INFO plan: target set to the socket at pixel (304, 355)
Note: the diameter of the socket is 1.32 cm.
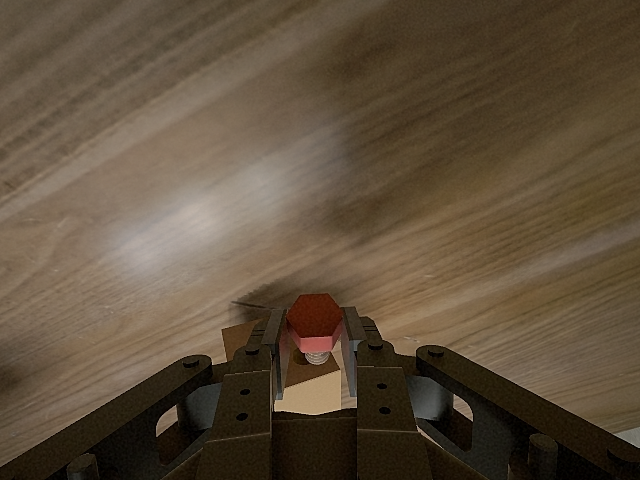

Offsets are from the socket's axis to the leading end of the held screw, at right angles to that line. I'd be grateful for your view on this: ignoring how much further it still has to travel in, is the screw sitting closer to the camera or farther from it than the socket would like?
closer
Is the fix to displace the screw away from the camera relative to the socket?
Yes
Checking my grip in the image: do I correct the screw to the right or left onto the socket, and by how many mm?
Left, 6.9 mm
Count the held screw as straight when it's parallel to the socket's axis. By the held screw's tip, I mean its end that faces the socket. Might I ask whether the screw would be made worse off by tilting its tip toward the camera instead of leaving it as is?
No
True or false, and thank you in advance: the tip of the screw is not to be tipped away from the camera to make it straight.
True
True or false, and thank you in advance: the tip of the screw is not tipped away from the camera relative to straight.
False
